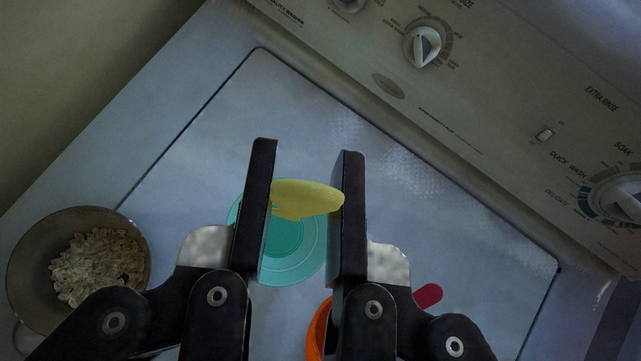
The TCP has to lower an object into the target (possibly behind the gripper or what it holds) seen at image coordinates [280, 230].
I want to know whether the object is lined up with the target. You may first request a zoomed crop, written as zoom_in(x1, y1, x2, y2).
zoom_in(170, 90, 410, 330)
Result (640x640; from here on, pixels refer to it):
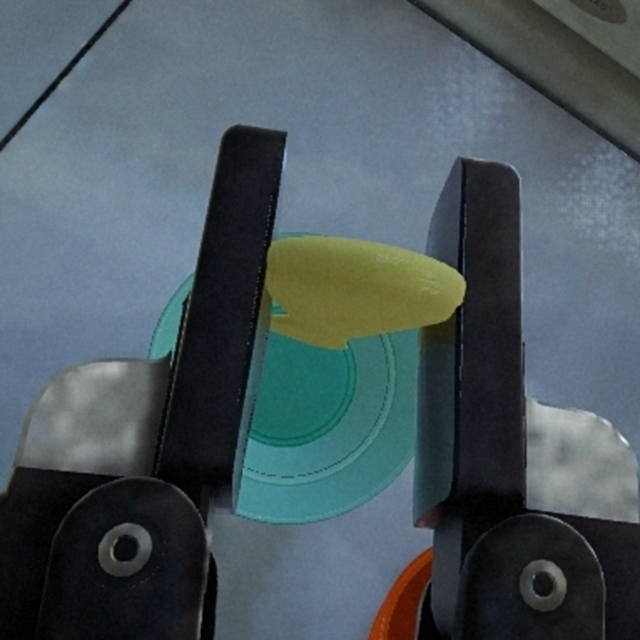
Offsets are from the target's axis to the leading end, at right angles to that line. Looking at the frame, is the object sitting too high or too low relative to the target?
Too high
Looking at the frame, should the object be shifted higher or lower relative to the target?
Lower
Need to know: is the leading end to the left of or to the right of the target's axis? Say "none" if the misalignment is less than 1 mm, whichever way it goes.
Right
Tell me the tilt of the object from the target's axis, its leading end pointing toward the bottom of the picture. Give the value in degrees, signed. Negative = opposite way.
0
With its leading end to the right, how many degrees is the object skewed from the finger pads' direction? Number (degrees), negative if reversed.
0
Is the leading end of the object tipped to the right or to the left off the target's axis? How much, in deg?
Right, 1°
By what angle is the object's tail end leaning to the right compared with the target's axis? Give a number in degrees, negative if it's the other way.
-1
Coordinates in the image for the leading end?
[325, 346]
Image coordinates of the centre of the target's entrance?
[295, 374]
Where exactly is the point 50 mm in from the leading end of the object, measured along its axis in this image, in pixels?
[335, 338]
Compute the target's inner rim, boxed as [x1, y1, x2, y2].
[151, 237, 431, 519]
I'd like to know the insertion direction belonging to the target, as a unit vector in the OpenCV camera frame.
[-0.15, 0.16, 0.98]
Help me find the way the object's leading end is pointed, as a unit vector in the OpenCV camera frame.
[-0.13, 0.16, 0.98]
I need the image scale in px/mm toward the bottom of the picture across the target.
3.4
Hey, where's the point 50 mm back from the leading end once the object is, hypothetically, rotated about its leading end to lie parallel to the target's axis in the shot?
[338, 338]
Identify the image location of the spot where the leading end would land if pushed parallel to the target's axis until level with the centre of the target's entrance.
[324, 347]
